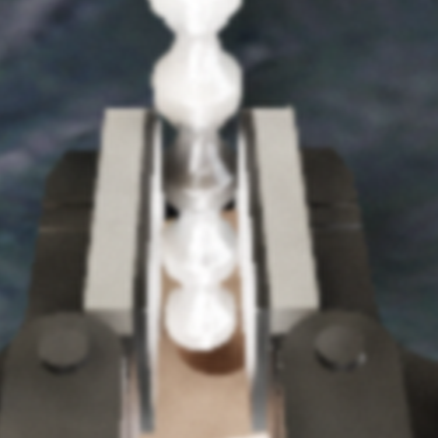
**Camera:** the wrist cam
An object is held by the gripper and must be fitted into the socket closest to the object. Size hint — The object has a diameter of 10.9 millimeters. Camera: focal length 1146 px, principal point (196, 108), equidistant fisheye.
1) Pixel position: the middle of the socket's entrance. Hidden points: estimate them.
(217, 340)
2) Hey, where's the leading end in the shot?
(200, 322)
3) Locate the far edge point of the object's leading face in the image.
(201, 295)
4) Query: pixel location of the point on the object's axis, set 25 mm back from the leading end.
(199, 219)
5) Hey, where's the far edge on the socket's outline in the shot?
(217, 306)
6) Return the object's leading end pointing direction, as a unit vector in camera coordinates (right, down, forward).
[0.01, 0.73, 0.69]
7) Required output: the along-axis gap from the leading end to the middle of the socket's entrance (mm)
5.1
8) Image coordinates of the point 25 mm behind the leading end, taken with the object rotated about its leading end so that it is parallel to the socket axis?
(202, 220)
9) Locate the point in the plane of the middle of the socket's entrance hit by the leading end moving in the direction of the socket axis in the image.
(200, 340)
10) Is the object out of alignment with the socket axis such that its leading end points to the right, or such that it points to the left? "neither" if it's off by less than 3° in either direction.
neither
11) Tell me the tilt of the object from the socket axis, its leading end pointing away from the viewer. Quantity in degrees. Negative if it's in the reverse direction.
0
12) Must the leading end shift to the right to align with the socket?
Yes
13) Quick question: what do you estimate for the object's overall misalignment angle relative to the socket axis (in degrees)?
1
